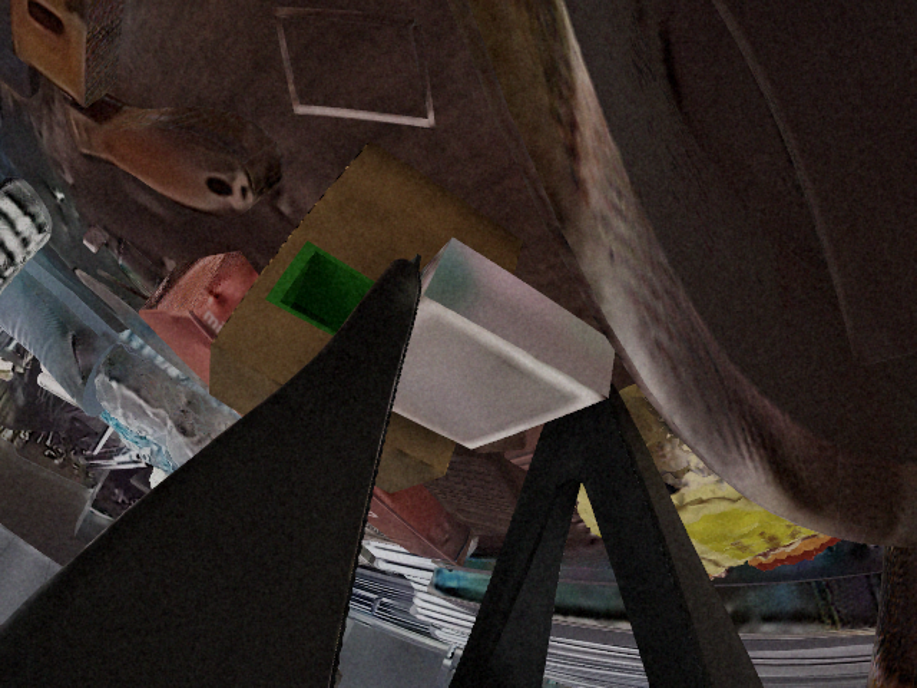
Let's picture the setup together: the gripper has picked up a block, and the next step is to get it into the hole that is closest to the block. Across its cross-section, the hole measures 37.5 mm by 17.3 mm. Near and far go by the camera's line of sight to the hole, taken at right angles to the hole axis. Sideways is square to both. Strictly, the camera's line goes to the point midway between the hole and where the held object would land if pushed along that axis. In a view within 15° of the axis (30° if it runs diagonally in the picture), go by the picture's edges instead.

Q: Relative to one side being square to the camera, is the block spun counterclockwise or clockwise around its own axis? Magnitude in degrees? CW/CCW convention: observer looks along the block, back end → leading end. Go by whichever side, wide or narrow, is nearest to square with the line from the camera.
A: 30 degrees counterclockwise
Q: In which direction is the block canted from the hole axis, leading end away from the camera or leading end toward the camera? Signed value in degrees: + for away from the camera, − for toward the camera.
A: 1
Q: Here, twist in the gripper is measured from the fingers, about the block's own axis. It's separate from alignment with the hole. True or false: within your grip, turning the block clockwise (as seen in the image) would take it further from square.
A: True
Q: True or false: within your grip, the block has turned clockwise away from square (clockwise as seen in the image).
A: True
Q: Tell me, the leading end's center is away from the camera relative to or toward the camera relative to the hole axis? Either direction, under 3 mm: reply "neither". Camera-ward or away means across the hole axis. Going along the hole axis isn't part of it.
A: toward
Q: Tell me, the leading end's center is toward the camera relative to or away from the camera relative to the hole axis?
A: toward
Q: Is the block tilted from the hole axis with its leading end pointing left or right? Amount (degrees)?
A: 2 degrees left
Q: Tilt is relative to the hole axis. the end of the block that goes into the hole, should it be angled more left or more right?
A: right
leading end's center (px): [416, 395]
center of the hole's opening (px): [364, 315]
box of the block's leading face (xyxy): [340, 337, 485, 447]
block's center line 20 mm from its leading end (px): [459, 367]
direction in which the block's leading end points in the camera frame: [-0.49, 0.36, 0.79]
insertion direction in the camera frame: [-0.48, 0.39, 0.79]
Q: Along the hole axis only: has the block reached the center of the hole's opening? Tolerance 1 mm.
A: yes
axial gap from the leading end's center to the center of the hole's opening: 0.0 mm
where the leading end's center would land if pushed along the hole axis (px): [416, 395]
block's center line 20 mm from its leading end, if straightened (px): [457, 364]
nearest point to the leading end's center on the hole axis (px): [364, 315]
